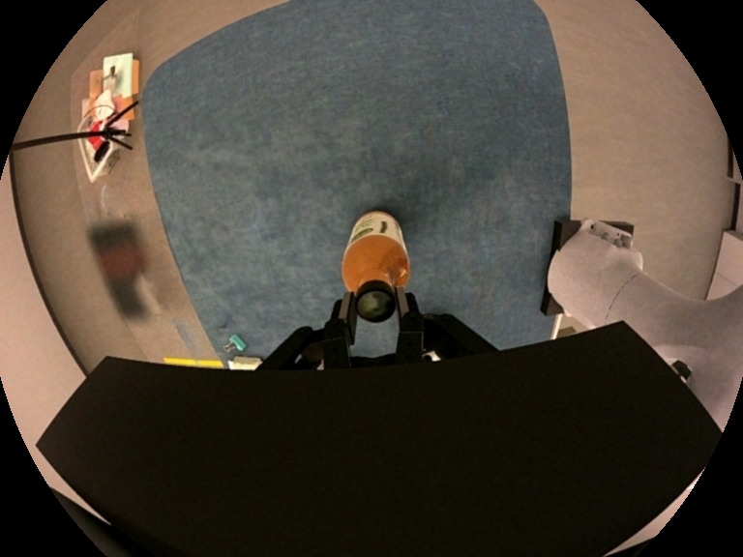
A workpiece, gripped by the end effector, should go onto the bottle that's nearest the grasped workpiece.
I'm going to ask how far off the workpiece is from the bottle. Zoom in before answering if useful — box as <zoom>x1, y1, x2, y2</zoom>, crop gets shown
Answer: <zoom>310, 230, 410, 330</zoom>
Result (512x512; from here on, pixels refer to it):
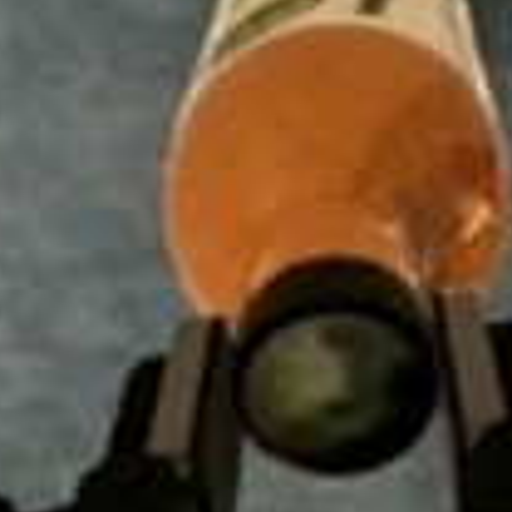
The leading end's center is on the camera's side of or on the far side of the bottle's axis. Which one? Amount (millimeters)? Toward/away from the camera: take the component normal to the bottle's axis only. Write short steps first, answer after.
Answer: Leading end at (334, 343), bottle at (332, 327)
Gap along the axis ≈ 8.1 mm
Pushed straight on, it lands at (335, 317)
Its miss has a component of 9.6 px towards the camera
Scale that way ≈ 5.75 px/mm
Offset = 9.6 / 5.75 = 1.7 mm
Answer: 1.7 mm to the camera's side
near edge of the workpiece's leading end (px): (337, 251)
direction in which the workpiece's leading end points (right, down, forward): [0.03, -0.43, 0.90]
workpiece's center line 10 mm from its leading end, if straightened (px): (333, 377)
